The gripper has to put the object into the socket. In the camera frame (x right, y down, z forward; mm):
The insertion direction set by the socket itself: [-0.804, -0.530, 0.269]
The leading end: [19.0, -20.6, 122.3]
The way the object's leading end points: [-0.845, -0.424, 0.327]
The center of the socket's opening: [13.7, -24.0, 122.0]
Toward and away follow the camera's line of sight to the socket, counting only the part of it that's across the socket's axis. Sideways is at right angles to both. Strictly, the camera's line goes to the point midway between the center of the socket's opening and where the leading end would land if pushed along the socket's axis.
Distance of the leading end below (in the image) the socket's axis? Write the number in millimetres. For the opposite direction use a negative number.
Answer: 0.4
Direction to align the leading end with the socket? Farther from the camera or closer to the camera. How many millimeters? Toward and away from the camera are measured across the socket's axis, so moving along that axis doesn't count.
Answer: 1.9 mm closer
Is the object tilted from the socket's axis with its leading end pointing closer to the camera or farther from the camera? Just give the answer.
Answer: farther
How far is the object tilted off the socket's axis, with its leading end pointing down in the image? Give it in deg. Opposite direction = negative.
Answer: 7
